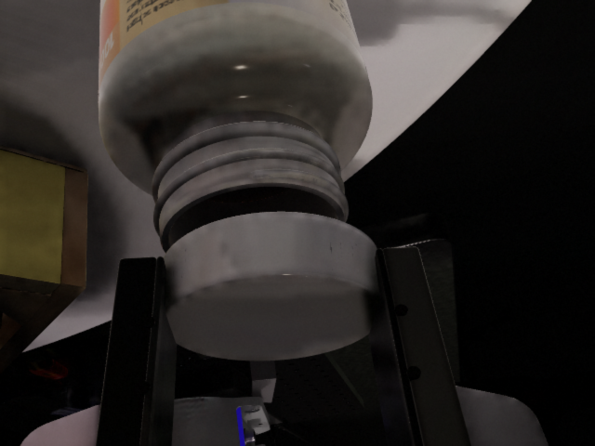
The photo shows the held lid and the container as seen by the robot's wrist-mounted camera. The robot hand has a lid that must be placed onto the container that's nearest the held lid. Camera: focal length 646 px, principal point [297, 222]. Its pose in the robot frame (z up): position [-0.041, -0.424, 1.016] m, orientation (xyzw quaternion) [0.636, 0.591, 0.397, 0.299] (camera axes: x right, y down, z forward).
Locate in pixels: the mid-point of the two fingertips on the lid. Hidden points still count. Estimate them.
[271, 282]
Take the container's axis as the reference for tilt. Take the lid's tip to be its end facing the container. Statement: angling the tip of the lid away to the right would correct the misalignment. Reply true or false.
false
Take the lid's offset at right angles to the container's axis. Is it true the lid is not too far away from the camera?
No
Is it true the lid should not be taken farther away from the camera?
Yes
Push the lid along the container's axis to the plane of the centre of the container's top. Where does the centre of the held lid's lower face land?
[267, 239]
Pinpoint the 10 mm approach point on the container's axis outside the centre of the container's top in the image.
[261, 282]
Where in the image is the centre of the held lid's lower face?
[271, 267]
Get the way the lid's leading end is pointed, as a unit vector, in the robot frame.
[0.00, 0.08, -1.00]
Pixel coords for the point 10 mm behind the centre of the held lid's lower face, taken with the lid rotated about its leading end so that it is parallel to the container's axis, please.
[278, 317]
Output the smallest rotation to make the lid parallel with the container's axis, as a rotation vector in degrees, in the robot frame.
[-5, 0, 0]
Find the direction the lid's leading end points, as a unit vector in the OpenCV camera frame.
[-0.07, -0.86, 0.51]
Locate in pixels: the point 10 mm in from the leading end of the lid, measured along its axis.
[274, 317]
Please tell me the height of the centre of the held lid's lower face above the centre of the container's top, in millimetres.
6.1 mm
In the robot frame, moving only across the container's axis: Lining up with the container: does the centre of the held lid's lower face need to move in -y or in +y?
-y
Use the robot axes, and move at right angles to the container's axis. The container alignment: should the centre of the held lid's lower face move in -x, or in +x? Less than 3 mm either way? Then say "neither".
neither
